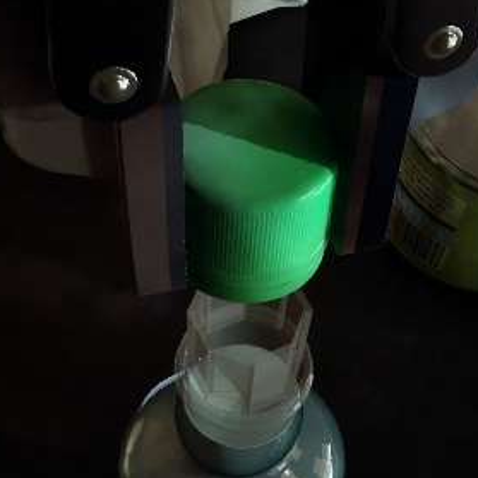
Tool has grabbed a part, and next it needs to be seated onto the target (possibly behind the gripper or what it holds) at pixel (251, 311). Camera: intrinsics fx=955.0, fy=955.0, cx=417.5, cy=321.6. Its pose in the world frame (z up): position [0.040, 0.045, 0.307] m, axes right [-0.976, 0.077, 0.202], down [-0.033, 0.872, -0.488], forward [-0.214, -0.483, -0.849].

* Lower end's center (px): (245, 238)
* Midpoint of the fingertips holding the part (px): (245, 225)
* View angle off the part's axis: 38 deg
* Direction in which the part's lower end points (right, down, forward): [-0.18, 0.54, 0.82]
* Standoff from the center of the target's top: 12.5 mm
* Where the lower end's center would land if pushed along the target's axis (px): (242, 280)
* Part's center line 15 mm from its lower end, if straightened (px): (250, 180)
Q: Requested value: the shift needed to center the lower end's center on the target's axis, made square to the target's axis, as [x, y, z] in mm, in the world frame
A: [-1.5, 5.9, 0.0]
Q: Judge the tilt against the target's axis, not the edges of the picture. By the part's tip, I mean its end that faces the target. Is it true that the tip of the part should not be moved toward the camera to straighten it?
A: Yes
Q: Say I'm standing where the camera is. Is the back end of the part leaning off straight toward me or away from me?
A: Away
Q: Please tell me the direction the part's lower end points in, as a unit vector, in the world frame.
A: [-0.02, 0.06, -1.00]
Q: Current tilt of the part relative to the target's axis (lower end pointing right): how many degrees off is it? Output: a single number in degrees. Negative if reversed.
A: 1
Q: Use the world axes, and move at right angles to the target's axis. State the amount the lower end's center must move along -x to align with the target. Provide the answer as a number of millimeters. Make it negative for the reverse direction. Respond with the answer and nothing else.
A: 1.5
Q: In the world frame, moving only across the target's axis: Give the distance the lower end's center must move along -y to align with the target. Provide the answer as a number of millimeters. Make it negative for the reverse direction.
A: -5.9
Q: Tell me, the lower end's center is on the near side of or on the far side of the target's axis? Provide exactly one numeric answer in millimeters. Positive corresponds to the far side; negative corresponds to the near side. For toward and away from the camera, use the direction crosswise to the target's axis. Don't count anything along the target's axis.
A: 5.8
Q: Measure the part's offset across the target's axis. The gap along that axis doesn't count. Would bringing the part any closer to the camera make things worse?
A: No
